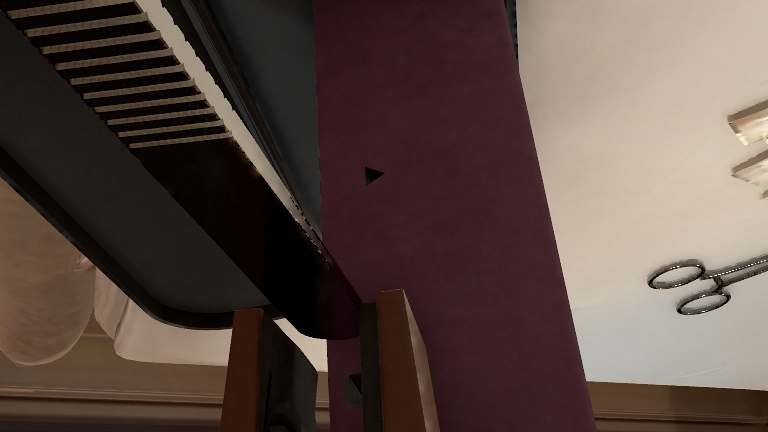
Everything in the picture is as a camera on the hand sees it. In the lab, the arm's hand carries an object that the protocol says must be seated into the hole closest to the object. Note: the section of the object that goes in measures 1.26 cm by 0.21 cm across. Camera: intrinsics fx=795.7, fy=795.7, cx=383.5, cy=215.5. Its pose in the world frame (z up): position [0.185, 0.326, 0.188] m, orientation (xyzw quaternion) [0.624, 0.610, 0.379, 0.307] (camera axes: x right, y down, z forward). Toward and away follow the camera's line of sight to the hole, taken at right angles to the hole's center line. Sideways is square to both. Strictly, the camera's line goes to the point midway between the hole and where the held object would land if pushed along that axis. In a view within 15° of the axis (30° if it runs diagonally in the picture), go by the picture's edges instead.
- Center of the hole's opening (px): (389, 384)
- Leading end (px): (342, 333)
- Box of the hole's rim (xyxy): [348, 363, 431, 404]
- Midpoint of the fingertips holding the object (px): (336, 335)
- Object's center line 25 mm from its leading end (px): (305, 287)
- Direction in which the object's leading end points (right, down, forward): [0.17, 0.41, 0.90]
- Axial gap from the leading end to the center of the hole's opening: 32 mm
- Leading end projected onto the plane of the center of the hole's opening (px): (378, 391)
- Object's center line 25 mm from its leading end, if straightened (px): (303, 270)
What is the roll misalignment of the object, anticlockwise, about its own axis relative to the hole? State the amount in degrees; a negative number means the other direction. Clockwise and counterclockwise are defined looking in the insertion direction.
-4
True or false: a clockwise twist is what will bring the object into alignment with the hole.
False
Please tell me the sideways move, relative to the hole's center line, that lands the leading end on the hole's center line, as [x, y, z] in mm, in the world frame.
[-0.5, 2.4, -1.3]
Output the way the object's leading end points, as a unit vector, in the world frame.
[0.97, 0.21, -0.11]
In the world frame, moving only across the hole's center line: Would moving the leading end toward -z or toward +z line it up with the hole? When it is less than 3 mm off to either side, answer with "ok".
ok
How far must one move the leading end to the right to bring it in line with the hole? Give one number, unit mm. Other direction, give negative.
3
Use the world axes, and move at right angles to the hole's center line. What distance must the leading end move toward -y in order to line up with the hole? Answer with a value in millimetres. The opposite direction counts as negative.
-2
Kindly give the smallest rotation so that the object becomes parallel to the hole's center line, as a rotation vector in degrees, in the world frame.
[1, -6, 0]
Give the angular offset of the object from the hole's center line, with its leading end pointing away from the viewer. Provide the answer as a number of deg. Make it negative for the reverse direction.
6
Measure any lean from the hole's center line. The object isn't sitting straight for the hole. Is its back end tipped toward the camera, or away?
Toward
